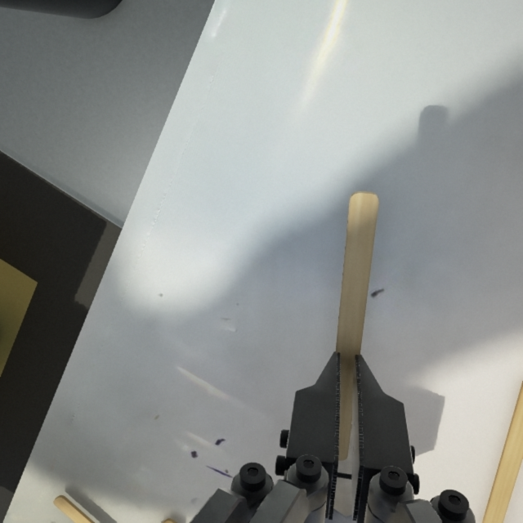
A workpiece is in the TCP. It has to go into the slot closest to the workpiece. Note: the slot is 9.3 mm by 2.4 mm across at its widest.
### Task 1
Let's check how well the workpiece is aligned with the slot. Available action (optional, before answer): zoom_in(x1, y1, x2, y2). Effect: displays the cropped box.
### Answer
zoom_in(280, 403, 400, 523)
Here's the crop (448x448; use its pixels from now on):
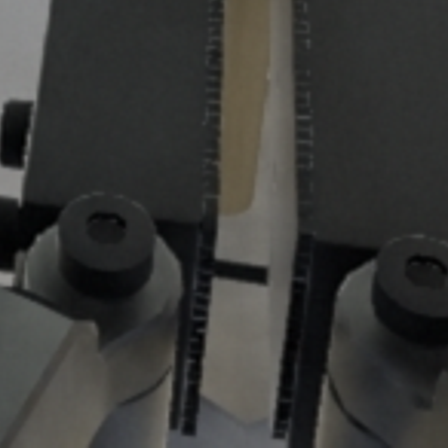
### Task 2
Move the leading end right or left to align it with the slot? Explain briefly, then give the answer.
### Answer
Leading end at (210, 207), slot at (249, 273)
Gap along the axis ≈ 7.7 mm
Pushed straight in, it lands at (203, 261)
Its miss has a component of 46.7 px left
Scale that way ≈ 9.43 px/mm
Offset = 46.7 / 9.43 = 5.0 mm
Answer: Right
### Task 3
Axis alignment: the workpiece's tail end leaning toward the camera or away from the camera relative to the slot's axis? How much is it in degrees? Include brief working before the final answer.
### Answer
Leading end at (210, 207)
20 mm back along its center line: (225, 71)
If it were straight, that would be at (228, 59)
The difference has a component of 11.6 px toward the camera
At about 6.34 px/mm, that's 11.6 / 6.34 = 1.8 mm
Its tail end leans asin(1.8 / 20) = 5° that way, so its leading end points away from the camera
Answer: 5° toward
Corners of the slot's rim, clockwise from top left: (206, 258), (292, 271), (292, 288), (205, 275)
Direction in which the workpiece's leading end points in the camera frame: [-0.01, 0.89, 0.46]
